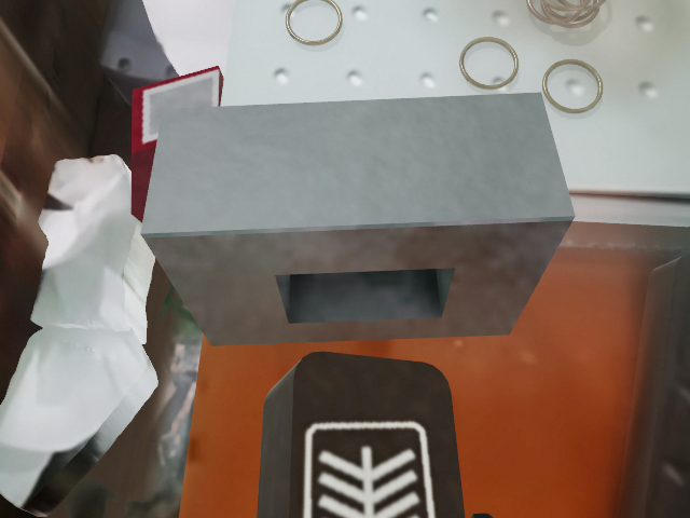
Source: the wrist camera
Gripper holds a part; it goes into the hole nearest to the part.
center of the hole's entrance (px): (364, 298)
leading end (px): (354, 372)
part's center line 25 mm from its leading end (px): (358, 493)
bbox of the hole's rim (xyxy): [274, 267, 455, 323]
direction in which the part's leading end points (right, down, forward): [-0.03, -0.88, 0.48]
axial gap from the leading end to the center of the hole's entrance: 18.2 mm
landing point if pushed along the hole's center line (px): (351, 298)
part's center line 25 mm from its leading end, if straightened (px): (358, 493)

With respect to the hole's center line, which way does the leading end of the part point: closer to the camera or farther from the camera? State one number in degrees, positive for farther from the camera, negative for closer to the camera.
-1.4

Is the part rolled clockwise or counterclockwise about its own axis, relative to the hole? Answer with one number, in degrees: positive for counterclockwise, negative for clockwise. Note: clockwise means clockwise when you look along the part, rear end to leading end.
-24.1

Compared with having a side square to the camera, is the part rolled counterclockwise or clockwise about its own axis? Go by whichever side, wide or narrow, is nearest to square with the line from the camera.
clockwise
